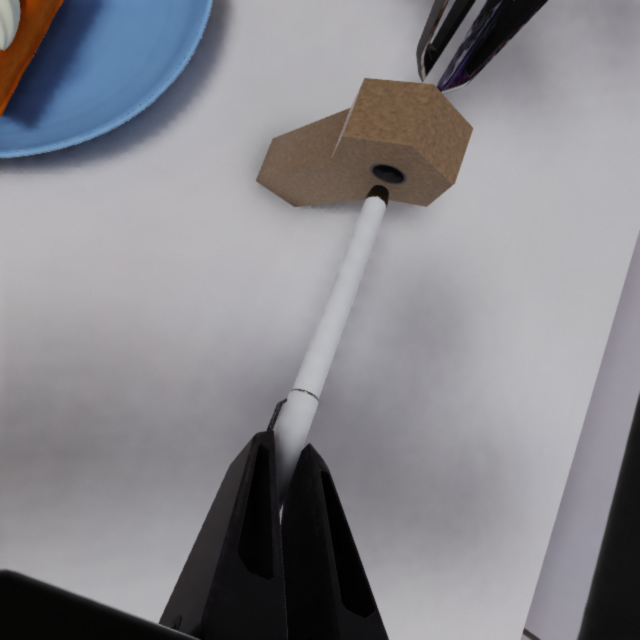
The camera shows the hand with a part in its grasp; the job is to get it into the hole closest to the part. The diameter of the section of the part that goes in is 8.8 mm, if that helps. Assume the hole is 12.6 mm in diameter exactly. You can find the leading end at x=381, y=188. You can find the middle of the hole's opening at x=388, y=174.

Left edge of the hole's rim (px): x=372, y=168
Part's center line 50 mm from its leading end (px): x=343, y=289
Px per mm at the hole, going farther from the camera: 1.2
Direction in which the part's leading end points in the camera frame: [0.31, -0.82, 0.48]
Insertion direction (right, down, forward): [0.34, -0.93, 0.16]
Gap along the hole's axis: 5 mm
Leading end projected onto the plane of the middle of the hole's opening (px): x=385, y=177
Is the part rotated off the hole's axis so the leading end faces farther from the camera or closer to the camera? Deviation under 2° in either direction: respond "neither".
Farther
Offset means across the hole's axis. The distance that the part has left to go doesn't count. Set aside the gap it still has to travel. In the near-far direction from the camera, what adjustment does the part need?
Move it nearer the camera.
